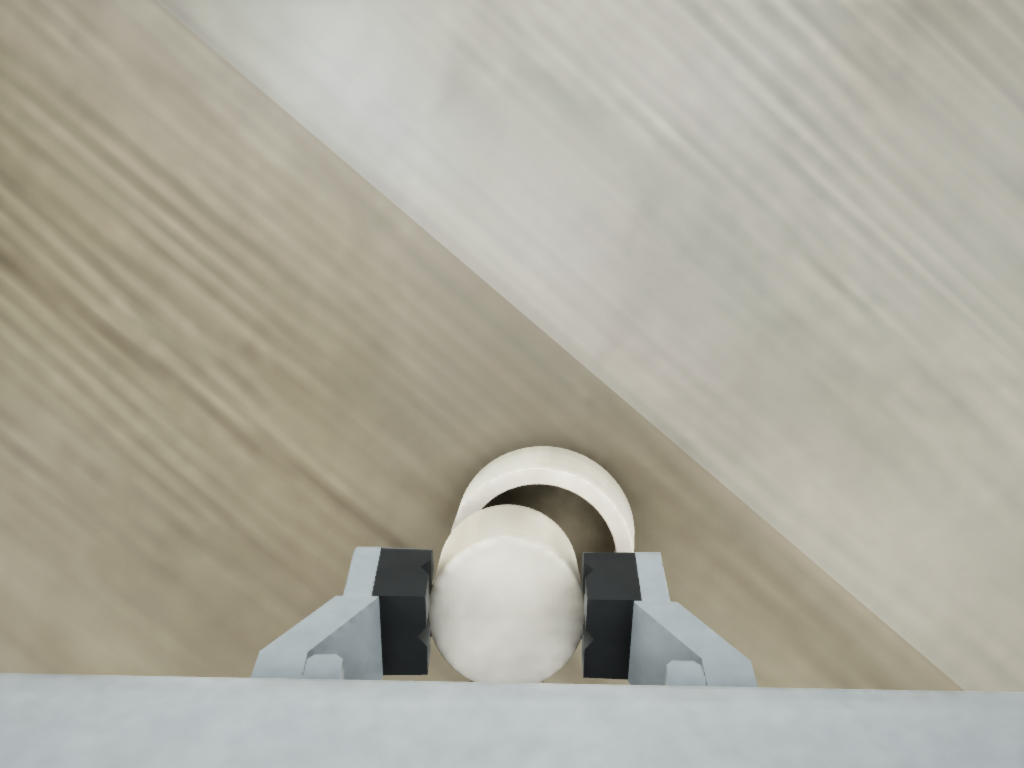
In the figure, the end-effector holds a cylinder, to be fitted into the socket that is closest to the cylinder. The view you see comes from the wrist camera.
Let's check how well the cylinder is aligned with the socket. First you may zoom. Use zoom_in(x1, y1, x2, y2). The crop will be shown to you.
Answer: zoom_in(330, 390, 690, 750)
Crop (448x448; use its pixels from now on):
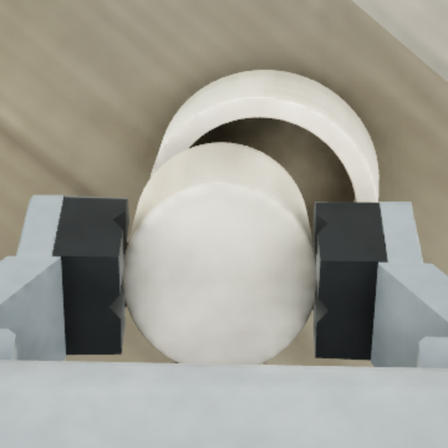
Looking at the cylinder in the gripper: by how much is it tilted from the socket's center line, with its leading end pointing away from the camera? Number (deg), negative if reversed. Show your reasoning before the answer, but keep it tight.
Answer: Leading end at (221, 226)
20 mm back along its center line: (220, 261)
If it were straight, that would be at (207, 282)
The difference has a component of 22.3 px closer to the camera
At about 5.8 px/mm, that's 22.3 / 5.8 = 3.8 mm
Its rear end leans asin(3.8 / 20) = 11° that way, so its leading end points farther from the camera
Answer: 11
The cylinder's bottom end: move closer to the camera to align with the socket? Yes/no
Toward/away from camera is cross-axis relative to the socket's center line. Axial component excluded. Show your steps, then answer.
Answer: Leading end at (221, 226), socket at (261, 207)
Gap along the axis ≈ 7.2 mm
Pushed straight in, it lands at (225, 208)
Its miss has a component of 8.6 px farther from the camera
Scale that way ≈ 5.26 px/mm
Offset = 8.6 / 5.26 = 1.6 mm
Answer: yes
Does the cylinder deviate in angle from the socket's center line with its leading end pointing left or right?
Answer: left
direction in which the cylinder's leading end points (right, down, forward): [0.00, -0.11, 0.99]
